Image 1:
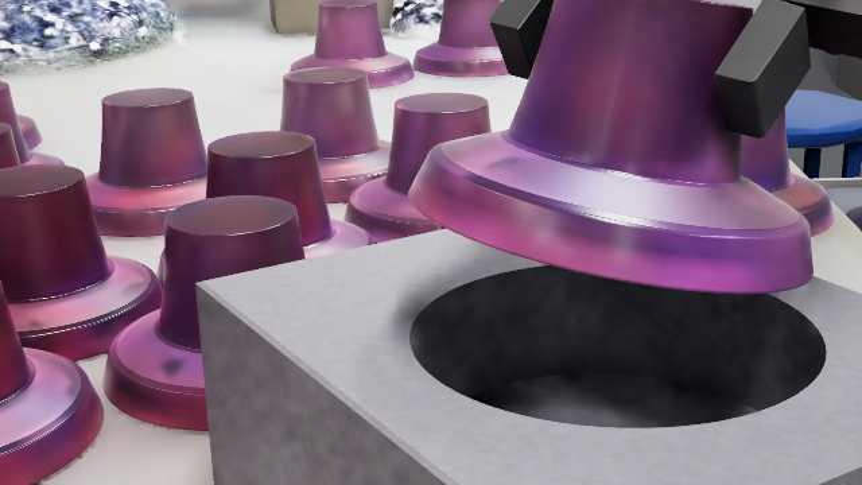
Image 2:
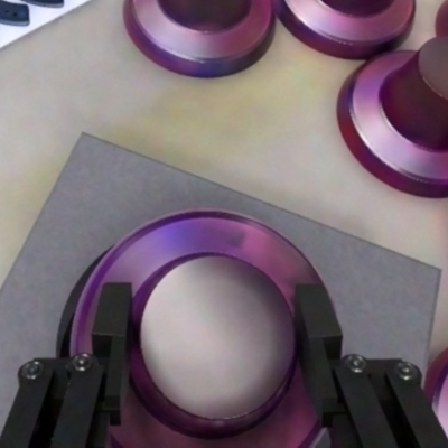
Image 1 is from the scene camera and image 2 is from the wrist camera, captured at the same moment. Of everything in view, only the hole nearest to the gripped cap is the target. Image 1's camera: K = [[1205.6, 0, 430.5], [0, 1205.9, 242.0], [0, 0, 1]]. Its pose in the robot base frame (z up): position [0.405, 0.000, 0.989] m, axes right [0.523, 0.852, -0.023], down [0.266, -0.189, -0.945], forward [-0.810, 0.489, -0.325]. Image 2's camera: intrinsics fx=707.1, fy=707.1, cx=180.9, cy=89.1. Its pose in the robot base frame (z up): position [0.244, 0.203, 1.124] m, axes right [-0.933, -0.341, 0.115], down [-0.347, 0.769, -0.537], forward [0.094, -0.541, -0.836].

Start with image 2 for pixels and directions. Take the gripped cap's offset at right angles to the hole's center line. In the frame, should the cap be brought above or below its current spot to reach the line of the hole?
Above
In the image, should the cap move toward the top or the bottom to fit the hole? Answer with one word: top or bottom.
top
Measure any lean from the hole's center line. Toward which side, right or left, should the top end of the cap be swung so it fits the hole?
right
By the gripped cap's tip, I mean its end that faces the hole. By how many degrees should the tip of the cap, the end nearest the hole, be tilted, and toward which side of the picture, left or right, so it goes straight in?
5.6° to the left
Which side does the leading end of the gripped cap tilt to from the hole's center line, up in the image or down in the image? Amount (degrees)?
up, 10.3 deg
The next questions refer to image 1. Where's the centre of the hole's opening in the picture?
(612, 332)
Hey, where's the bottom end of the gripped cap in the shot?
(607, 228)
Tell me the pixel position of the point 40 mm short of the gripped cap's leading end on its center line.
(649, 24)
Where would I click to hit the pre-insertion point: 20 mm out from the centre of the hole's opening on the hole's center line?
(615, 236)
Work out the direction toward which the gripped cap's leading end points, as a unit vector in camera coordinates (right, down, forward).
[-0.16, 0.96, 0.24]
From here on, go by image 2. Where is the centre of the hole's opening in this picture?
(184, 346)
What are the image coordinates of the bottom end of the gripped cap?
(207, 344)
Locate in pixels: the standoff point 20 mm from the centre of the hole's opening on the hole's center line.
(193, 330)
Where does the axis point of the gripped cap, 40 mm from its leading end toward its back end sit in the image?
(215, 335)
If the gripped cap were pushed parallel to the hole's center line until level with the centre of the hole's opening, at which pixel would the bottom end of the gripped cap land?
(198, 358)
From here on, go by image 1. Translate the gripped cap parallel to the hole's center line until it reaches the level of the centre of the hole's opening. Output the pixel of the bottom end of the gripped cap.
(604, 321)
